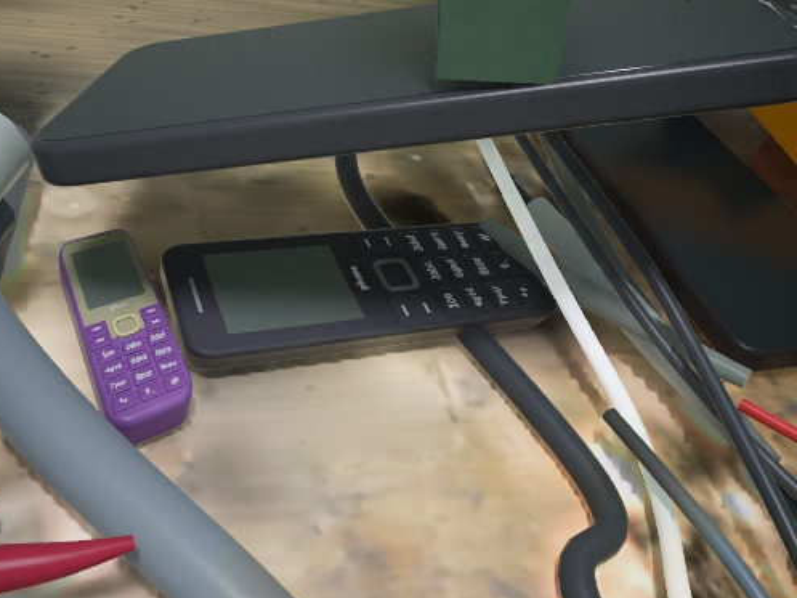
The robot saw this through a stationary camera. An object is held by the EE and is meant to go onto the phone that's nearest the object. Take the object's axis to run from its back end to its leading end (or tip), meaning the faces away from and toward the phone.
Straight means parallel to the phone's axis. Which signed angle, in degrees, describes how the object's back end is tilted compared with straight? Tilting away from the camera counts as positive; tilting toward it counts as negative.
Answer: +7°
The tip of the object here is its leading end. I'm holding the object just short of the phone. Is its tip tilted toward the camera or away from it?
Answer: Toward the camera.
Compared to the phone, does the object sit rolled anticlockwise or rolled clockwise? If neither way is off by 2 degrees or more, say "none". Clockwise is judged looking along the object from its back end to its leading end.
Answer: Clockwise
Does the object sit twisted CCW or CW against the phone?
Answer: It sits twisted 22° CW.
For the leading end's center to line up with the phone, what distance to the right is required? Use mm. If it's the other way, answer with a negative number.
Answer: -4
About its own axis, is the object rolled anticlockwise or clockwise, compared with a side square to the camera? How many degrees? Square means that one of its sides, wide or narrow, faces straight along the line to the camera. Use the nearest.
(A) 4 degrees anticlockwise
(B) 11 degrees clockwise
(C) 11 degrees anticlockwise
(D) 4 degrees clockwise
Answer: D
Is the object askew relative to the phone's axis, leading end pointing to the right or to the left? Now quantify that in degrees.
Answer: Right, 19 degrees
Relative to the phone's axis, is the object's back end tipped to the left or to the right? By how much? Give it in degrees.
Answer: Left, 19 degrees
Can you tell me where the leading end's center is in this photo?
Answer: (411, 87)
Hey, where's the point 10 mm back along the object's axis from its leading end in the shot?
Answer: (406, 45)
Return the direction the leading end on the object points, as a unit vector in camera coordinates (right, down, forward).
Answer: [0.14, 0.81, 0.57]
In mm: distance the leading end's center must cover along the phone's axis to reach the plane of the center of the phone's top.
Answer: 64 mm
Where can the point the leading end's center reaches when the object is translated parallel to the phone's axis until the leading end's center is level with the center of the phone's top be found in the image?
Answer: (370, 279)
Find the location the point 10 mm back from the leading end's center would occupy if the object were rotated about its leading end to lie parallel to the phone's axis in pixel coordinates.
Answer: (420, 48)
